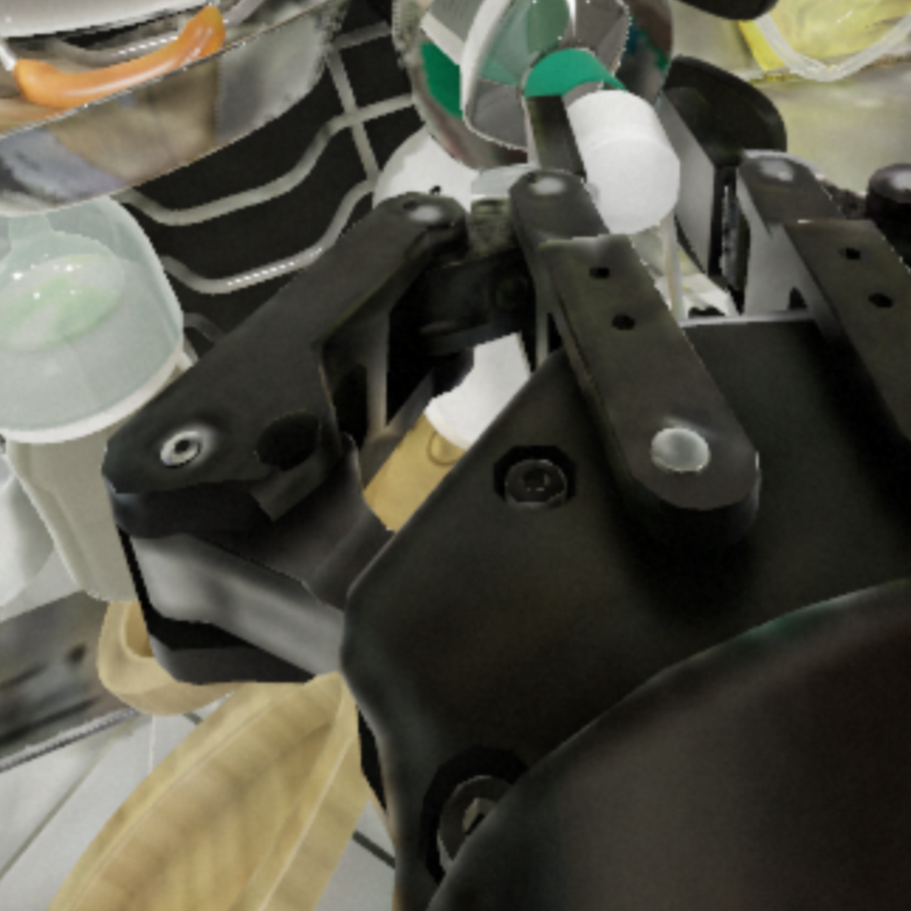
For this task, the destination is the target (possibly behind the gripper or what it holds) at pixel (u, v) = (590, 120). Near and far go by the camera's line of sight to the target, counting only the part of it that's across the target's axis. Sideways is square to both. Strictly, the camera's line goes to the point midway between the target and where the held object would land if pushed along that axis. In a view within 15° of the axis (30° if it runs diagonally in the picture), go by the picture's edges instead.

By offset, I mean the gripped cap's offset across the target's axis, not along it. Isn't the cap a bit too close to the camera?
No
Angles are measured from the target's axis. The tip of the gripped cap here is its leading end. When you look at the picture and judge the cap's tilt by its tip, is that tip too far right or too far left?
The tip is too far right.
